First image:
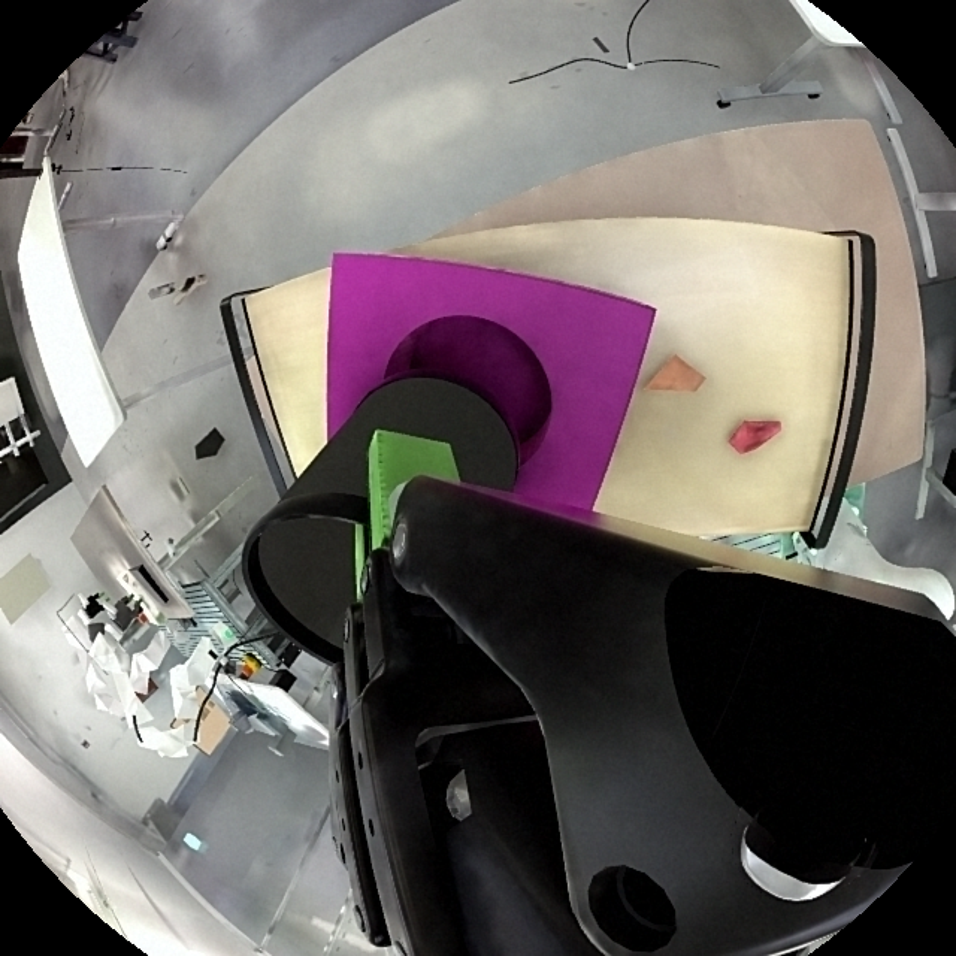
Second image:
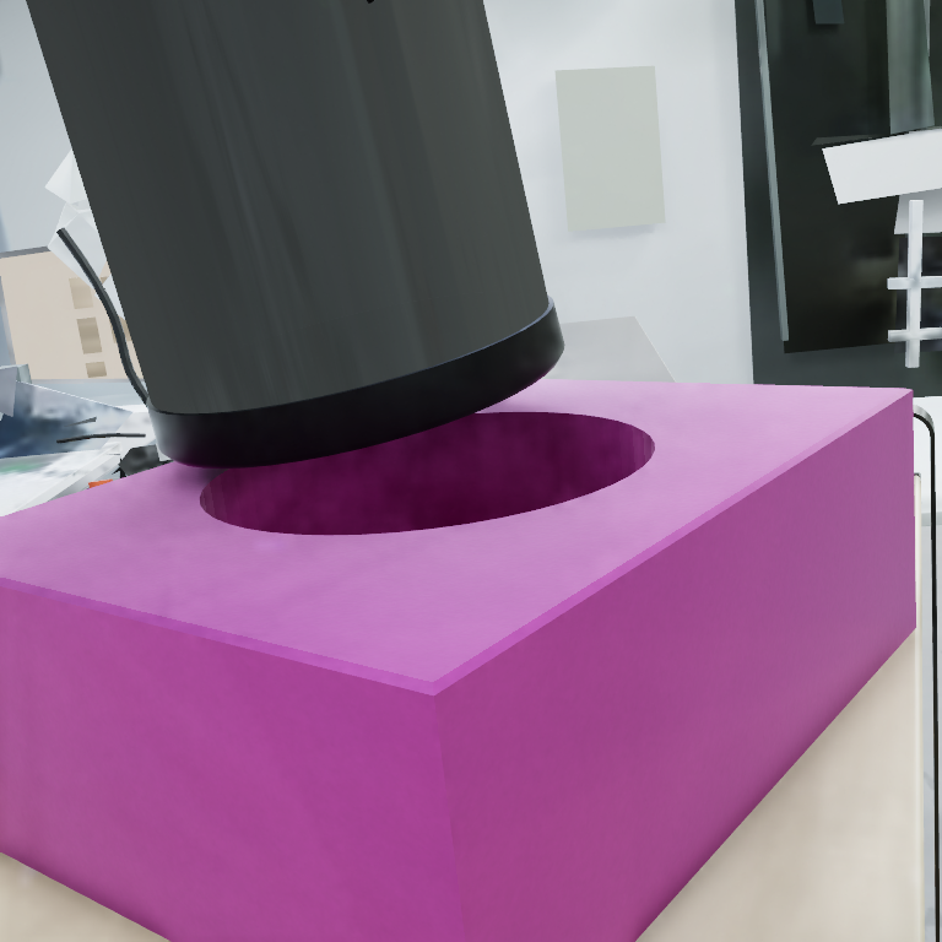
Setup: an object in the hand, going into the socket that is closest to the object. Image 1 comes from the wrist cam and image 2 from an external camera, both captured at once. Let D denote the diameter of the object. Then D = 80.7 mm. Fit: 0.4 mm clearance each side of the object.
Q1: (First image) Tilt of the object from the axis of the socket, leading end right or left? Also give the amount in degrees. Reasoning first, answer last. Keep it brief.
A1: Leading end at (433, 450)
10 mm back along its center line: (428, 461)
If it were straight, that would be at (426, 459)
The difference has a component of 2.2 px right
At about 2.11 px/mm, that's 2.2 / 2.11 = 1.0 mm
Its tail end leans asin(1.0 / 10) = 6° that way, so its leading end points left
=> 6° left

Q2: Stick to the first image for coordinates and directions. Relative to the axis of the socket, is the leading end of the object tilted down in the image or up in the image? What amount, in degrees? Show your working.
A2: Leading end at (433, 450)
10 mm back along its center line: (428, 461)
If it were straight, that would be at (426, 459)
The difference has a component of 1.4 px down in the image
At about 2.0 px/mm, that's 1.4 / 2.0 = 0.7 mm
Its tail end leans asin(0.7 / 10) = 4° that way, so its leading end points up in the image
=> 4° up

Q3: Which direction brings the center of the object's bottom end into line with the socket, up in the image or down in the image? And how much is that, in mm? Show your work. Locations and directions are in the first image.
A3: Leading end at (433, 450), socket at (462, 403)
Gap along the axis ≈ 10.2 mm
Pushed straight in, it lands at (440, 441)
Its miss has a component of 39.8 px down in the image
Scale that way ≈ 1.96 px/mm
Offset = 39.8 / 1.96 = 20.3 mm
=> 20.3 mm up
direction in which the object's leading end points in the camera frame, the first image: [0.13, -0.55, 0.83]
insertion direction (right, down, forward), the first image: [0.23, -0.48, 0.85]
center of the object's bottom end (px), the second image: (364, 394)
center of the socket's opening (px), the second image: (427, 462)
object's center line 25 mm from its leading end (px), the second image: (331, 269)
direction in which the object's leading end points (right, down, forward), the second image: [0.22, 0.93, 0.30]
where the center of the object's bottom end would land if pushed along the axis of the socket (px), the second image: (370, 444)
